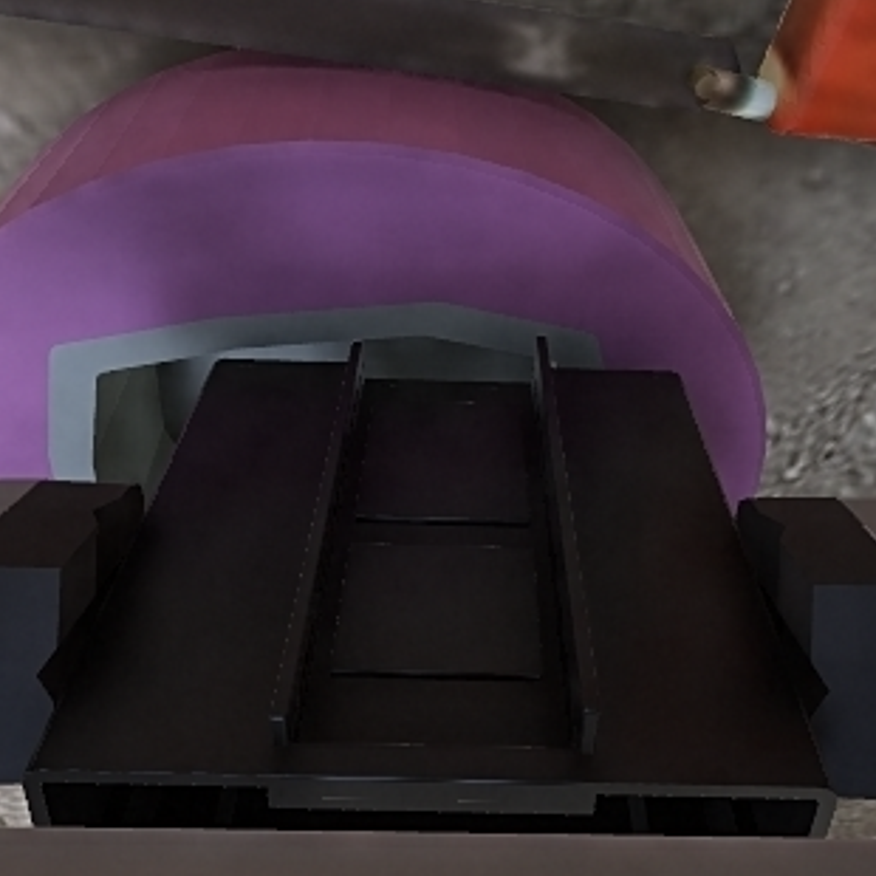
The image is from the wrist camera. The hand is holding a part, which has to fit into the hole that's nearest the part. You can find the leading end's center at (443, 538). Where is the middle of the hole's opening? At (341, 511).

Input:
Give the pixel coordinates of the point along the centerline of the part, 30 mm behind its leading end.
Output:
(433, 787)
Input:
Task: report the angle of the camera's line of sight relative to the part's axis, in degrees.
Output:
52 deg
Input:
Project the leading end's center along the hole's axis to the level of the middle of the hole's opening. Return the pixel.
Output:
(441, 485)
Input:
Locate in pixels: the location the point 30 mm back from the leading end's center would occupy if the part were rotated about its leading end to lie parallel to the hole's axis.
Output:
(452, 804)
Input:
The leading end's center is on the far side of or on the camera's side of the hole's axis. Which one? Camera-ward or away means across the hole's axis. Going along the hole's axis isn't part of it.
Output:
Camera's side
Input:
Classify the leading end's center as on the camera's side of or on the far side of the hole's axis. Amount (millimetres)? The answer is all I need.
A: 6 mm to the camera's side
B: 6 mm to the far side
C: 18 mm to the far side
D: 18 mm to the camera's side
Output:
A
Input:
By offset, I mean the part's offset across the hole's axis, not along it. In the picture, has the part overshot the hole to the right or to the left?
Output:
It has overshot to the right.
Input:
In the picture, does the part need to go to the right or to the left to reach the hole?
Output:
It needs to go to the left.
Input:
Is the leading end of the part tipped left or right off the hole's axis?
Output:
Right
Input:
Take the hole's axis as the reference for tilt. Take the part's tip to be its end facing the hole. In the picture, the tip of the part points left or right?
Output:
right
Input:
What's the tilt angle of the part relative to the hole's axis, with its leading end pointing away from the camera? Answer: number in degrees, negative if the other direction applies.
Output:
7
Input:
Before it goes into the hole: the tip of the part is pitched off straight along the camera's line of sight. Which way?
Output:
Away from the lens
